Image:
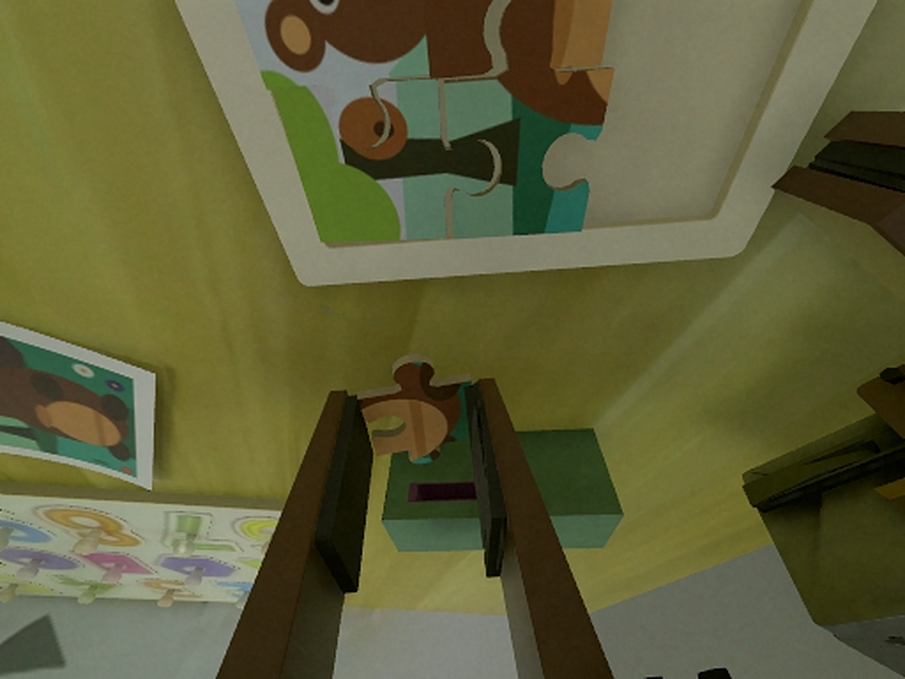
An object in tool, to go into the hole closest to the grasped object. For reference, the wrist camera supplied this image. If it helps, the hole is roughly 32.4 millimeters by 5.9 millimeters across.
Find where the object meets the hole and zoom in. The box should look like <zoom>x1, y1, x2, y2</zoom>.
<zoom>320, 330, 550, 560</zoom>
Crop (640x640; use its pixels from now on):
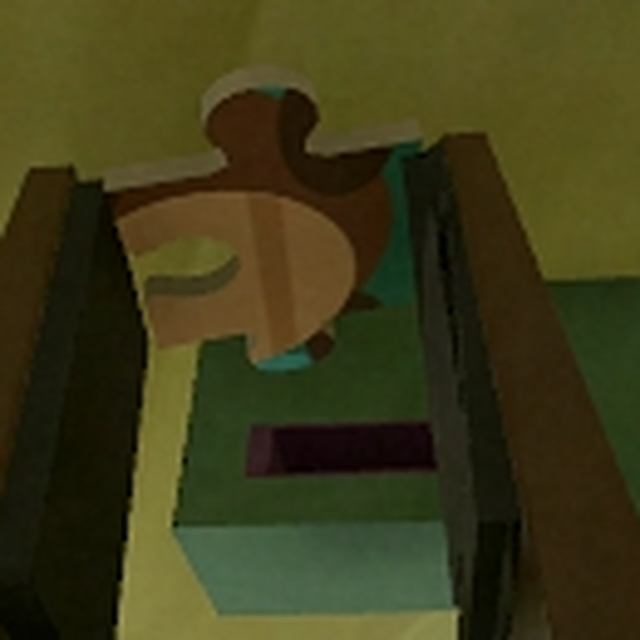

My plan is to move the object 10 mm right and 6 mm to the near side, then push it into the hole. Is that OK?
No. Tilt the object's back end 3 degrees left and 3 degrees to the far side, pivoting on its leading end. Roll it 12 degrees clockwise, as seen from its back end. Then make that move, and slide it straight in.

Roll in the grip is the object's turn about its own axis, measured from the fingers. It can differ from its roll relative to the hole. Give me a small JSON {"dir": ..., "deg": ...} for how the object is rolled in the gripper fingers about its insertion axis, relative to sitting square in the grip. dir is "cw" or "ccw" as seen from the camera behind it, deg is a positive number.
{"dir": "ccw", "deg": 6}

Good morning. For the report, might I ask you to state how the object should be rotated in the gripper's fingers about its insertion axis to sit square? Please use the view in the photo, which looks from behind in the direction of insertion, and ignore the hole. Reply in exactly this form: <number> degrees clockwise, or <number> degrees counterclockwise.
6 degrees clockwise

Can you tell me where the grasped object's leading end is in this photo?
[293, 359]

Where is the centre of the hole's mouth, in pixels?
[393, 446]

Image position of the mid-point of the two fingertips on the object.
[271, 251]

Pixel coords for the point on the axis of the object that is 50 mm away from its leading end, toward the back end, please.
[255, 76]

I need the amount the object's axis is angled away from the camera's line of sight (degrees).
27 degrees

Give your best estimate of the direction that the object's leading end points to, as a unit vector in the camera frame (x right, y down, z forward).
[0.01, 0.72, 0.69]

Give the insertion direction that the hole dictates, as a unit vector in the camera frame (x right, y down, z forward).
[0.08, 0.74, 0.66]

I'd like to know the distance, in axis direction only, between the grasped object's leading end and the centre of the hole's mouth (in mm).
17 mm

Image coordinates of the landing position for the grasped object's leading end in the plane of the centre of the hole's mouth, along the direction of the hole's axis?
[310, 424]

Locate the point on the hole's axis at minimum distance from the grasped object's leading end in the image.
[385, 382]
